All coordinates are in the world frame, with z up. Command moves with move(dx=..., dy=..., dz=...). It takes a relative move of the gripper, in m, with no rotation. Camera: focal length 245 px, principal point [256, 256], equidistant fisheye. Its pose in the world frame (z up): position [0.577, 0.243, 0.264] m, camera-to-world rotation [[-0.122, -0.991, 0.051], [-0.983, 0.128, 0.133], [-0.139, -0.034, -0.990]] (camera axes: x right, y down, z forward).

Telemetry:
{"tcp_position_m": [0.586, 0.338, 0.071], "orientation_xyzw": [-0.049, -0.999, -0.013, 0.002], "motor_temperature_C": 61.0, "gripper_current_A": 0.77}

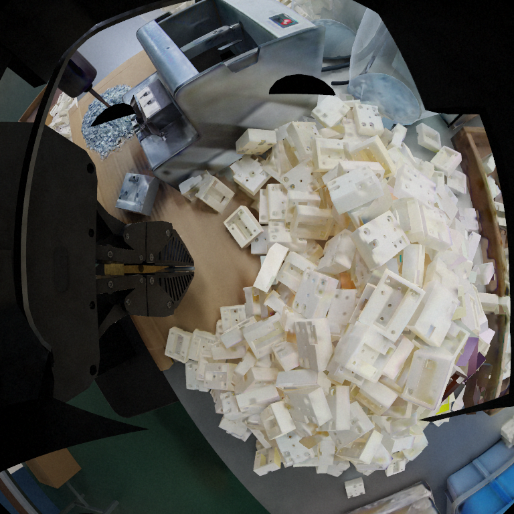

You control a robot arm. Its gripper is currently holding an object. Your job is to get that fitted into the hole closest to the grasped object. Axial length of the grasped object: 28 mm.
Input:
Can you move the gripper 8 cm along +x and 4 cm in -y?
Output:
move(dx=0.080, dy=-0.040, dz=0.000)
